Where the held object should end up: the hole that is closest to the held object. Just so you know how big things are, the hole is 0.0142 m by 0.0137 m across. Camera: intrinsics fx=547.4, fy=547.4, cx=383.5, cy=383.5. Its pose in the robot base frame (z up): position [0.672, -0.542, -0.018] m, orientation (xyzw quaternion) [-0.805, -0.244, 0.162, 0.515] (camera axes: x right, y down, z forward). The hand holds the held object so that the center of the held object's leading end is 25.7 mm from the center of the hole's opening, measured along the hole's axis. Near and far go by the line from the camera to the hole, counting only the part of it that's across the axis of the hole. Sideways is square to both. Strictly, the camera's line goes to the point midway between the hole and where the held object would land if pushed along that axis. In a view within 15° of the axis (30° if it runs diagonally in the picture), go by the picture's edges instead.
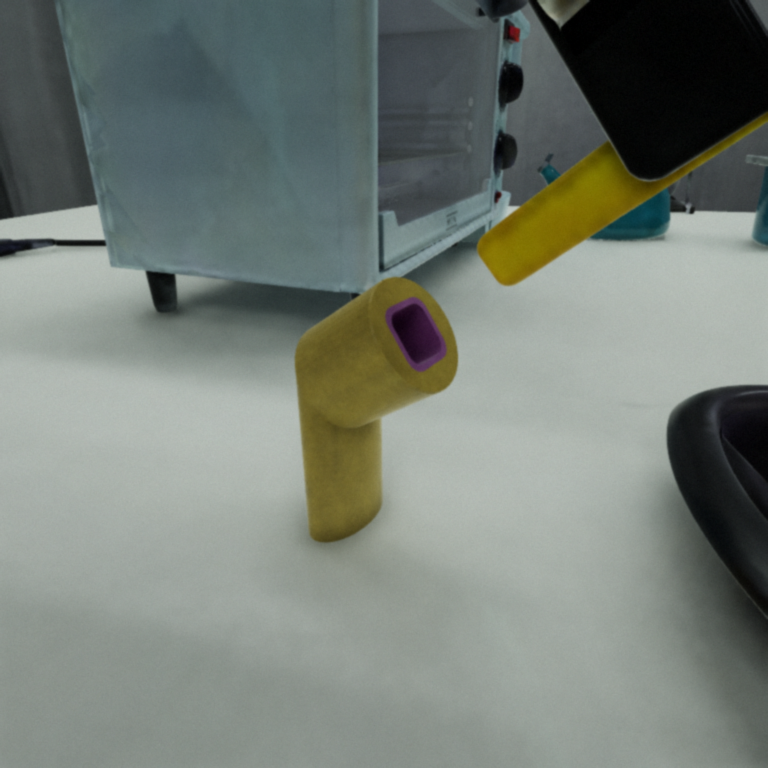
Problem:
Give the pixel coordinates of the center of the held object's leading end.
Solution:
(493, 263)
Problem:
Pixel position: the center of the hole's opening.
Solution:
(417, 333)
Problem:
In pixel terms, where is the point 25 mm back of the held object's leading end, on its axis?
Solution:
(603, 186)
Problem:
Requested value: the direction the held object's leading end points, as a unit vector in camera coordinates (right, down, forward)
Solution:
[-0.65, 0.40, 0.65]
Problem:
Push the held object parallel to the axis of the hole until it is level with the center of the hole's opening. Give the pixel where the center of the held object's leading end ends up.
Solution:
(406, 314)
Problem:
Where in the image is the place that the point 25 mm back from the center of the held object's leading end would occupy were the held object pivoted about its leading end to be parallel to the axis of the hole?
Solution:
(608, 195)
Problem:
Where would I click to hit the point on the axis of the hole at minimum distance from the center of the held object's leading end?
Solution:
(506, 284)
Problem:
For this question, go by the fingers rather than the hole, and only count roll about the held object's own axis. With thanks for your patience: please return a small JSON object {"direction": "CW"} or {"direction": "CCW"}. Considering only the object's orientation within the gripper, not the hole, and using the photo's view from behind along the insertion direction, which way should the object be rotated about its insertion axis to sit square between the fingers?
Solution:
{"direction": "CW"}
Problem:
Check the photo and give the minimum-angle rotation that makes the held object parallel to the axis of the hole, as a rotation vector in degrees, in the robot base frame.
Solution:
[0, 4, -1]
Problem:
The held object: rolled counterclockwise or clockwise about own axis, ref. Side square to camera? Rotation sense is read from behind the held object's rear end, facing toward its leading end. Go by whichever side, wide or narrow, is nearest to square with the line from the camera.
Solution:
Counterclockwise
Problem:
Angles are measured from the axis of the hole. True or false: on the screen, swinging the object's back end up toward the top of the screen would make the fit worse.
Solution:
True
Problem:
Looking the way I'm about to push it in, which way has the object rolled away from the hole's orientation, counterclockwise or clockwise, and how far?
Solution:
Counterclockwise, 7°.
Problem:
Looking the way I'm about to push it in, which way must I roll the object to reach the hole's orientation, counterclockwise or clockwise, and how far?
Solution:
Clockwise, 7°.
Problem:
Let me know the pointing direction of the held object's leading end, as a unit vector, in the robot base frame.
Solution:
[-0.78, -0.01, -0.63]
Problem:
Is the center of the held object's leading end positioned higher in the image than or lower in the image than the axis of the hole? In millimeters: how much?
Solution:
Higher, 5.1 mm
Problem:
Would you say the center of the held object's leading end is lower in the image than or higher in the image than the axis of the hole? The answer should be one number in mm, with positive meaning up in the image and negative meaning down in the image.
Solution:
5.1
